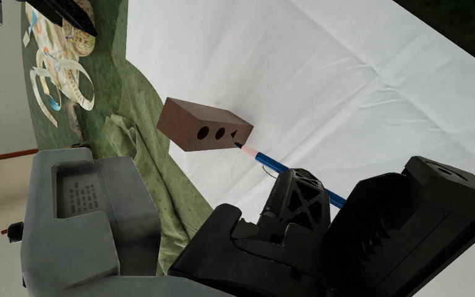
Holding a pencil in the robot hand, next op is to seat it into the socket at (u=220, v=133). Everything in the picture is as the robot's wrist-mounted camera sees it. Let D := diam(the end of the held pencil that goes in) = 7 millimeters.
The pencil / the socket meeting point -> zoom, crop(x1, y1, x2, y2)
crop(190, 90, 290, 190)
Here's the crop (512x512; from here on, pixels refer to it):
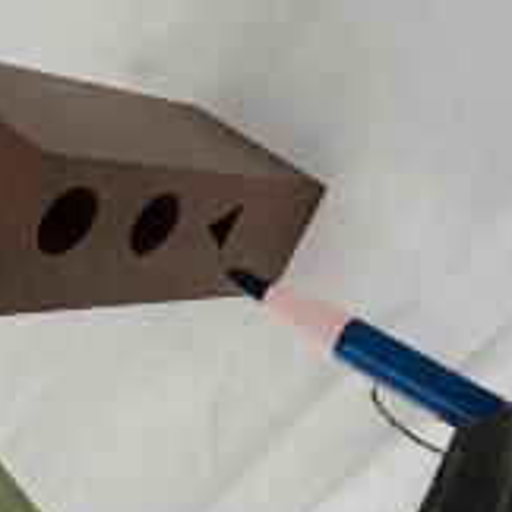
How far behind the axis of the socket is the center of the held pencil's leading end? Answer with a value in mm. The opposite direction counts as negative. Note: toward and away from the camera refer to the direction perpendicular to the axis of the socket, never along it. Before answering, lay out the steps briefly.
Leading end at (227, 271), socket at (155, 224)
Gap along the axis ≈ 10.5 mm
Pushed straight in, it lands at (178, 236)
Its miss has a component of 26.2 px away from the viewer
Scale that way ≈ 3.23 px/mm
Offset = 26.2 / 3.23 = 8.1 mm
So: 8.1
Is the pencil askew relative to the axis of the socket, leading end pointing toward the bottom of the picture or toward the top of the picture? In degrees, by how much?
5° down
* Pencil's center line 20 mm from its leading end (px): (337, 333)
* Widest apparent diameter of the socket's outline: 71 px
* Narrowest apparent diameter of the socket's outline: 36 px
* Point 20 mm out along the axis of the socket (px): (255, 294)
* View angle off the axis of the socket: 60°
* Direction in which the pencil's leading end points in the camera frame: [-0.80, -0.46, 0.38]
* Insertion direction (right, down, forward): [-0.75, -0.53, 0.40]
